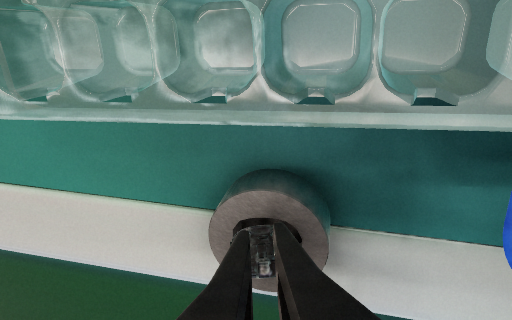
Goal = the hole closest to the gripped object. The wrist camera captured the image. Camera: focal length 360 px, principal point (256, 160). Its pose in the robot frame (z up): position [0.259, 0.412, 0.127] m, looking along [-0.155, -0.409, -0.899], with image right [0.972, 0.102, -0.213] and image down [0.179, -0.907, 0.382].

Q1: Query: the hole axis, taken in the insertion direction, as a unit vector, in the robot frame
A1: [0.00, 0.00, -1.00]

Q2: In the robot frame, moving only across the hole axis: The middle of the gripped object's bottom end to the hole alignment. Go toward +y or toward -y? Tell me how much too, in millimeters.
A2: +y, 0.3 mm

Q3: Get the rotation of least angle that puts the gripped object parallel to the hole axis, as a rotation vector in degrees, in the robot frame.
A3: [10, -12, 0]

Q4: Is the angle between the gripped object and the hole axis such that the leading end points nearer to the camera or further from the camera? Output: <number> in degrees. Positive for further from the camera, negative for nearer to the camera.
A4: 12

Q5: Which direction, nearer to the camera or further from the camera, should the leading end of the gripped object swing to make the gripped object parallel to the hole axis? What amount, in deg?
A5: Nearer, 12°

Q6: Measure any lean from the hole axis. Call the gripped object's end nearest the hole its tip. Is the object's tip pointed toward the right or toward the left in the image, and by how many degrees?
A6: Toward the left, 11°

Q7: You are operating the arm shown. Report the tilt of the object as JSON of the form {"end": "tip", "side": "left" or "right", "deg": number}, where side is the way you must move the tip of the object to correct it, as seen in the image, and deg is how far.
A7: {"end": "tip", "side": "right", "deg": 11}

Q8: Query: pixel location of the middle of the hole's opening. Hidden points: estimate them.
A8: (266, 244)

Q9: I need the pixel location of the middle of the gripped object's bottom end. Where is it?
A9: (263, 251)

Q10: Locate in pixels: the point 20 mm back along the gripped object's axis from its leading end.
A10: (265, 283)

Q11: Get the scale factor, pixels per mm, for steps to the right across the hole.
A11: 2.7

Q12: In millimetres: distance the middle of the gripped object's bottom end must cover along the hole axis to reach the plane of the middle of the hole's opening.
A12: 4.1 mm

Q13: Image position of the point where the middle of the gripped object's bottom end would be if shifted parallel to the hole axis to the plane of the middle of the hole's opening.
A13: (265, 244)

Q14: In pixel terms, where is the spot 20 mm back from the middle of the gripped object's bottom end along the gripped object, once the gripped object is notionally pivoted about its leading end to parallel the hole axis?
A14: (250, 290)
